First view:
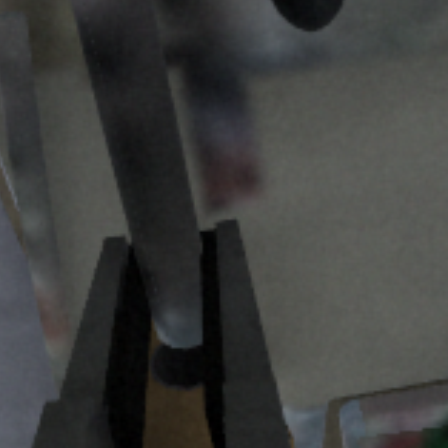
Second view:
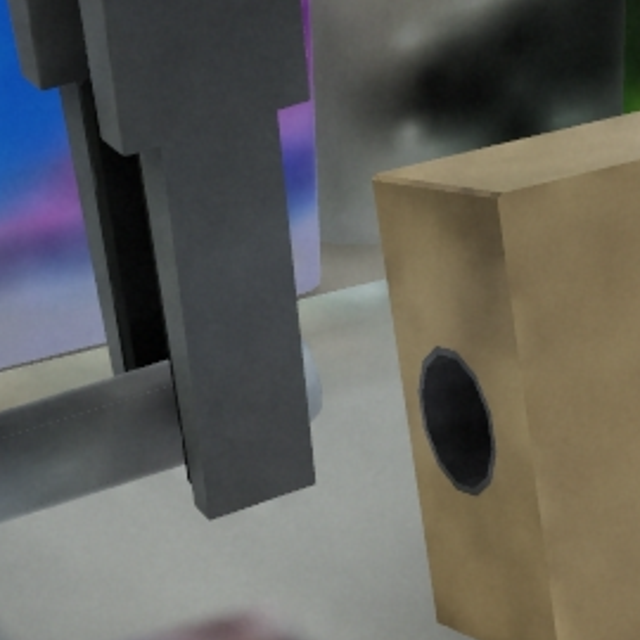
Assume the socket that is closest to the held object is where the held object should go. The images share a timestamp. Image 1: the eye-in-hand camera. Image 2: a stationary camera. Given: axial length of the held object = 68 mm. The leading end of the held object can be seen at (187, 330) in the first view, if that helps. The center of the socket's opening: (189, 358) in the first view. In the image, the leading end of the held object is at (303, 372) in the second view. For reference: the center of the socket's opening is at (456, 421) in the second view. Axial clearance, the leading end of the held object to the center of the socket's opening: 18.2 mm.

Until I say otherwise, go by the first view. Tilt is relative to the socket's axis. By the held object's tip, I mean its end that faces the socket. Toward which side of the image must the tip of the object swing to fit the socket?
Right
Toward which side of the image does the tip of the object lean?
Left
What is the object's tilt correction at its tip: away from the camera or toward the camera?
The tip needs 3° away from the camera.
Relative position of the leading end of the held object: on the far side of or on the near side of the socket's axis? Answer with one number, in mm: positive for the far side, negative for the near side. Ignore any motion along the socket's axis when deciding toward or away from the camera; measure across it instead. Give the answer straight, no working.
-10.3
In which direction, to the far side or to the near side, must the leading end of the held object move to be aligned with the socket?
far side
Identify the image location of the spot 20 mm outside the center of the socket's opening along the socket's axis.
(170, 292)
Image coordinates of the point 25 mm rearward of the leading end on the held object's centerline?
(161, 221)
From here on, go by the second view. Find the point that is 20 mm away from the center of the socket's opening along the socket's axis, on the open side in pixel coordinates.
(306, 462)
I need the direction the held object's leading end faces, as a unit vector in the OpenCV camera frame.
[0.91, -0.30, 0.28]
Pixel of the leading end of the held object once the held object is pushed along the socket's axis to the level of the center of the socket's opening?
(441, 336)
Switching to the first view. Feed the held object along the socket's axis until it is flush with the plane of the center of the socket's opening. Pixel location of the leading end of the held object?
(204, 391)
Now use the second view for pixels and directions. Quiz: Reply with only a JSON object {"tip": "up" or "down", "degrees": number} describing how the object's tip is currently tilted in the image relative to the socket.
{"tip": "up", "degrees": 3}
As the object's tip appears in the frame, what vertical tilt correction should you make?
Tip tilted down
